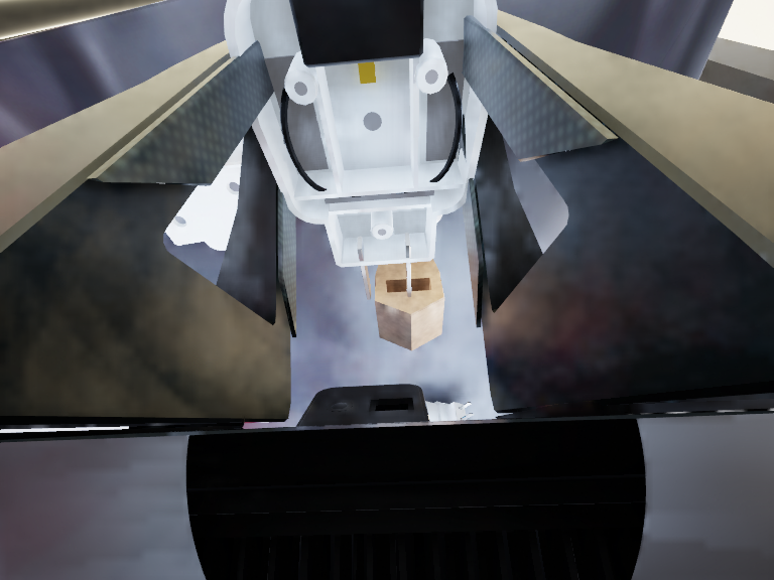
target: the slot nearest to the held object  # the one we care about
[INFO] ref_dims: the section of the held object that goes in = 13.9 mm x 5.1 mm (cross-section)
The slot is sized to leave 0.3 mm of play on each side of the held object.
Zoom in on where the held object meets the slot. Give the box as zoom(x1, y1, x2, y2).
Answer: zoom(240, 100, 470, 330)
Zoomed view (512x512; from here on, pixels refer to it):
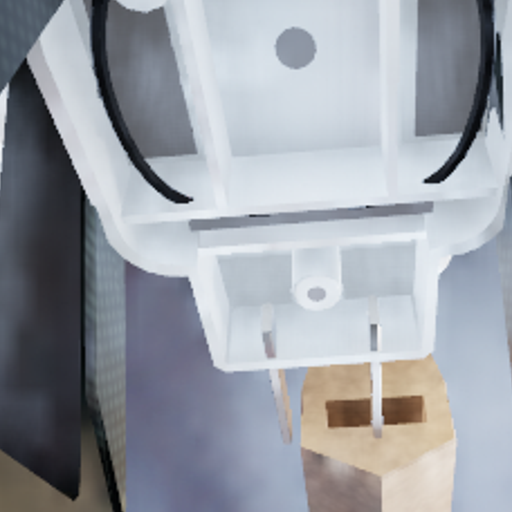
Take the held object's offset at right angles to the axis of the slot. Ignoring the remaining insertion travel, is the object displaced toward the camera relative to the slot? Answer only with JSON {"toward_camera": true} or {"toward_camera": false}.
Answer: {"toward_camera": true}
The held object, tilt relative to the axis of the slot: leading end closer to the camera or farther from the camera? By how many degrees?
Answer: farther, 7 degrees
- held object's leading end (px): (332, 428)
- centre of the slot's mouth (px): (375, 411)
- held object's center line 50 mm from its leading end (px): (295, 84)
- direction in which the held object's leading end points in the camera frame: [0.07, 0.61, 0.79]
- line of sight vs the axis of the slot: 45 degrees
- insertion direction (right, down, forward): [0.06, 0.70, 0.71]
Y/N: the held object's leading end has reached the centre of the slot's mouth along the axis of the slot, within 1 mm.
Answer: yes
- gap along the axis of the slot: 1.0 mm
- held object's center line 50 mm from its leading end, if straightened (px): (299, 56)
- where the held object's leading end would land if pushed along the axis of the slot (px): (332, 433)
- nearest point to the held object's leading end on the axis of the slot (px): (375, 407)
